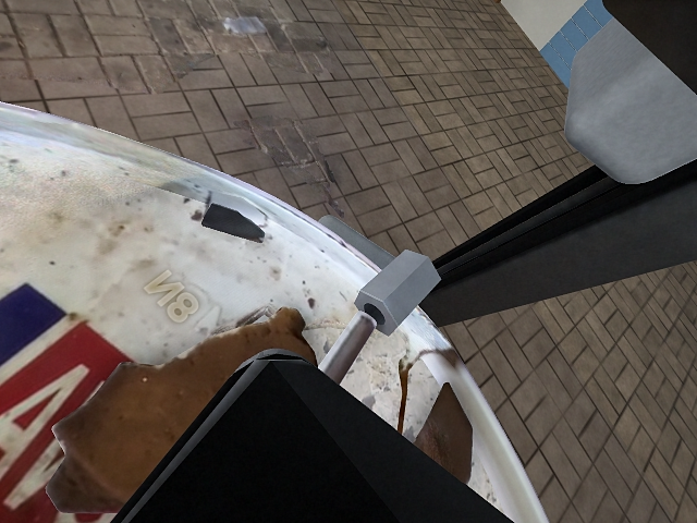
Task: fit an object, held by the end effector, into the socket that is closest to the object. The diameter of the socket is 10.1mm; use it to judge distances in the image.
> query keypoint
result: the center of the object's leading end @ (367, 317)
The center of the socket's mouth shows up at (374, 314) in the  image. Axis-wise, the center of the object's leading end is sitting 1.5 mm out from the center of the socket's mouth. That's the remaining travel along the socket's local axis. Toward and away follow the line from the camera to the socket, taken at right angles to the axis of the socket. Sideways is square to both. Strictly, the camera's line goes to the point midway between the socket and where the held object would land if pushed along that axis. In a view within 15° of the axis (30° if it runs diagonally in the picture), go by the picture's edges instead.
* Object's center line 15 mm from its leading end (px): (344, 351)
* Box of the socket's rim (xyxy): [364, 303, 385, 324]
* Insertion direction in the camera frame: [0.68, -0.54, 0.50]
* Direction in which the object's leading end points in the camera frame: [0.57, -0.75, 0.35]
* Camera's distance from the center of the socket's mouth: 10.8 cm
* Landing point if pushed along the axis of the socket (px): (370, 314)
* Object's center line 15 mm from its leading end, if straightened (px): (339, 344)
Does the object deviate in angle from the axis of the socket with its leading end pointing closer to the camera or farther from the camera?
Closer
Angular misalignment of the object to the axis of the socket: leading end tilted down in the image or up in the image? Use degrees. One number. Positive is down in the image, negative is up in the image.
-11
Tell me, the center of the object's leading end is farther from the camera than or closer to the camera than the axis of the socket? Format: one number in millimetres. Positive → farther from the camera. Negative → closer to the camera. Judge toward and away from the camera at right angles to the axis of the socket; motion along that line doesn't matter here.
2.7
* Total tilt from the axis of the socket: 16°
